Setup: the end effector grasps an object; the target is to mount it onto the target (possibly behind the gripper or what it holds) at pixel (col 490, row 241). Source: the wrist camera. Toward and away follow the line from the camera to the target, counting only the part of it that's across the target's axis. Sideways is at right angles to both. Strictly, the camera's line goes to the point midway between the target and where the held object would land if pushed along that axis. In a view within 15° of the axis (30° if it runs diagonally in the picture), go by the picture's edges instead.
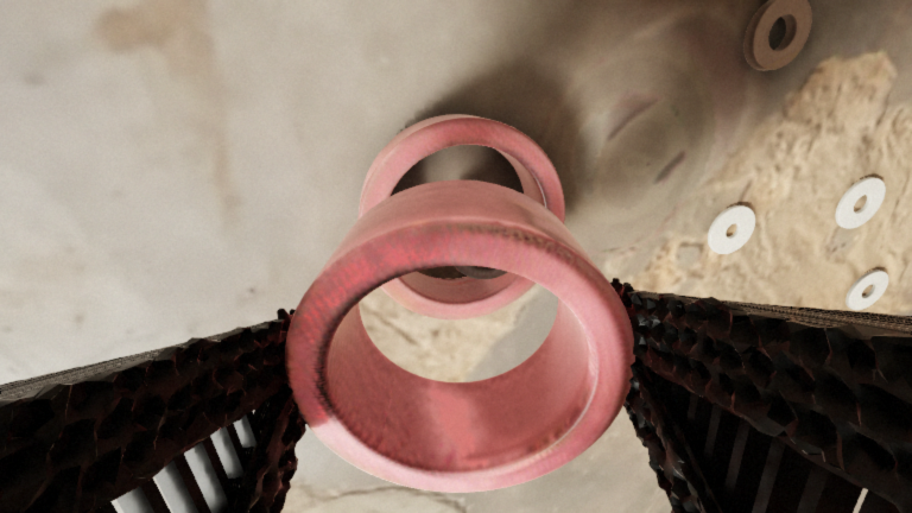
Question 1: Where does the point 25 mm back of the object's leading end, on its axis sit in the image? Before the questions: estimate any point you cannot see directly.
[460, 371]
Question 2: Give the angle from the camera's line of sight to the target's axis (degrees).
27.2 deg
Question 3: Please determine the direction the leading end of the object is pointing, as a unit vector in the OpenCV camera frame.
[-0.01, -0.43, 0.90]
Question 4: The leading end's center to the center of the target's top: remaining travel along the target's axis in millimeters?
21 mm
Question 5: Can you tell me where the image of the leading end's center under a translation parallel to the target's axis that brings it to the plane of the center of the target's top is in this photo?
[444, 272]
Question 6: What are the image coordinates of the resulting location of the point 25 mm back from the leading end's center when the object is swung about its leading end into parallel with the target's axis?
[482, 367]
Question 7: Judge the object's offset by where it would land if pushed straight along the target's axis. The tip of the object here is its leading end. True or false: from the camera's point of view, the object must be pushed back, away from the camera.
False
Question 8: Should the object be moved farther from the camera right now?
No
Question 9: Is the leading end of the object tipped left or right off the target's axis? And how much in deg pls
right, 10.6 deg
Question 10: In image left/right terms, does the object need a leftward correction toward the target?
No
